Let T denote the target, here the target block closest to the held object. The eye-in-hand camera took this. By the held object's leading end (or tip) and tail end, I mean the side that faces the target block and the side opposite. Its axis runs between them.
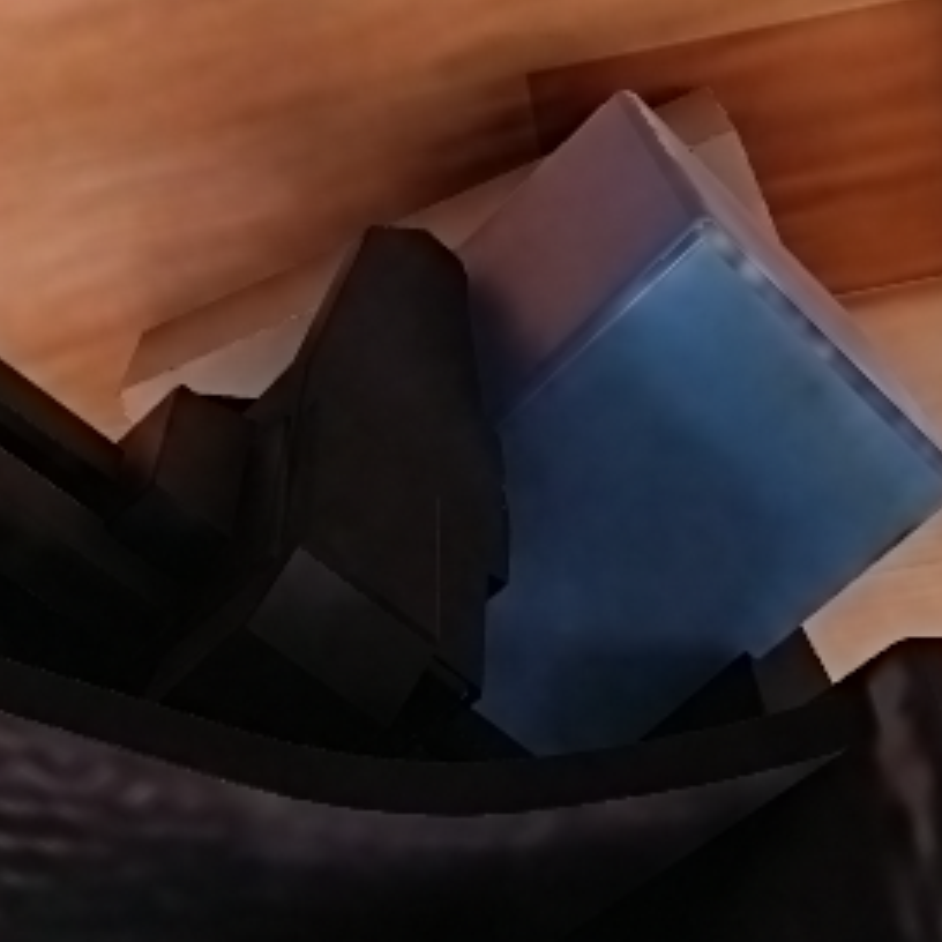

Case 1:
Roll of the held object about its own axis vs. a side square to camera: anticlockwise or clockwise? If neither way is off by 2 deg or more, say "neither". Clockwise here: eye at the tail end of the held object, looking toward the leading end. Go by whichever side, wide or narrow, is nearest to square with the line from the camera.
anticlockwise
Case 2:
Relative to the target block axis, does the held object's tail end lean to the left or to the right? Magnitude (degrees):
4 deg right
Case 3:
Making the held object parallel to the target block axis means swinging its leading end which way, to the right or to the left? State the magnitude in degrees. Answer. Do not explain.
4 deg right
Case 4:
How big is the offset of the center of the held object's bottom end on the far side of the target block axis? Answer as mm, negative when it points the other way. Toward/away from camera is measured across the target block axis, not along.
-0.4
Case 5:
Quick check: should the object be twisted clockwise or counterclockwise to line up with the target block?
clockwise
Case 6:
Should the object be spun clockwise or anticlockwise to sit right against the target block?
clockwise
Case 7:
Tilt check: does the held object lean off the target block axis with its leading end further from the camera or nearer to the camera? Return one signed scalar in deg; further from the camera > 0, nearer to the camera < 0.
-1
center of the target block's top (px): (481, 400)
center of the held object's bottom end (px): (478, 449)
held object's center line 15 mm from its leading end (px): (497, 542)
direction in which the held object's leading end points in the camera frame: [-0.10, -0.45, 0.89]
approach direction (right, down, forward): [-0.02, -0.44, 0.90]
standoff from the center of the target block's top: 10.4 mm
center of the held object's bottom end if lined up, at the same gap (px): (484, 453)
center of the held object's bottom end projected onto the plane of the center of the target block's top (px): (475, 396)
